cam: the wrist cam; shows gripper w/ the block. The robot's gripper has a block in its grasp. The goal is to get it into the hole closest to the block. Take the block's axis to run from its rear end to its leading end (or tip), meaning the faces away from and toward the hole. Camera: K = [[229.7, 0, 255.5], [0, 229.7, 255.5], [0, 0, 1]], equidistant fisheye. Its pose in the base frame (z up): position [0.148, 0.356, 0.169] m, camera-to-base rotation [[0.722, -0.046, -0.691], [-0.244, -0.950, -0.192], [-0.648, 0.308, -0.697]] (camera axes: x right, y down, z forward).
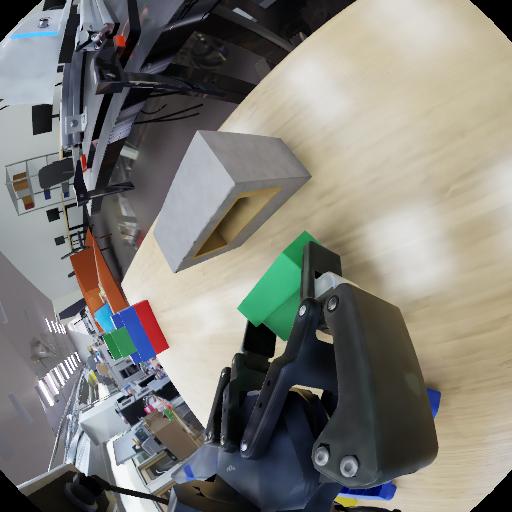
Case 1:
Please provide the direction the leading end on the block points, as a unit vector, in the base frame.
[-0.60, 0.78, 0.17]
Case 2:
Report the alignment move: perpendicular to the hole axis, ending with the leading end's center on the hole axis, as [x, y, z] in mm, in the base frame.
[-0.9, -0.5, 4.0]
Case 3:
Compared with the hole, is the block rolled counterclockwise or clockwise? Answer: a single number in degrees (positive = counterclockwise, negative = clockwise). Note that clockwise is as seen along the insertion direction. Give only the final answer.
0
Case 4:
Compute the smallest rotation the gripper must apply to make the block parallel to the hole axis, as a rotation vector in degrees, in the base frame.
[-9, -4, -11]
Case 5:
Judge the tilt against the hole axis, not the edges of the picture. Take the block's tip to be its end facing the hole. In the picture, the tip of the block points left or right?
left
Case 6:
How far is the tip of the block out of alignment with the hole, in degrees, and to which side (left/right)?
15 degrees, left
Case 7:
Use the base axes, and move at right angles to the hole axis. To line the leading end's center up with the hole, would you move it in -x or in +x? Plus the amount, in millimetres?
0.9 mm -x
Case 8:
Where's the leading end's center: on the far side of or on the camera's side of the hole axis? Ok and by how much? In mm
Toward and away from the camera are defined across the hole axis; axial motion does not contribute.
2.1 mm to the far side
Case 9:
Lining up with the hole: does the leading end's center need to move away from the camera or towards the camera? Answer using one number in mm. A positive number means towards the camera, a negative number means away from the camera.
+2.1
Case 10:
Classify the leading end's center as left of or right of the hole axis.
Right
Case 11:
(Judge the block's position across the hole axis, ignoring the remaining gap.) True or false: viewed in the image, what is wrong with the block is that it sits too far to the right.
True
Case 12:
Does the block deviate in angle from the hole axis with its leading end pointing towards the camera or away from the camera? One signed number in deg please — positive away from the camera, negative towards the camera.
+1
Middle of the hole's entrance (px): [232, 226]
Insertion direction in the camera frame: [-0.54, -0.83, 0.13]
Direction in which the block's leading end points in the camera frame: [-0.73, -0.66, 0.14]
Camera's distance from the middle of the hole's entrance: 14.8 cm
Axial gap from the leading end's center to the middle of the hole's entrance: 37.0 mm
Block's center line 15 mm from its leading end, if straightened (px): [281, 292]
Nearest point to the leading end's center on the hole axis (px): [263, 275]
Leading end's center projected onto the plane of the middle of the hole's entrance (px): [237, 224]
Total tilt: 15°
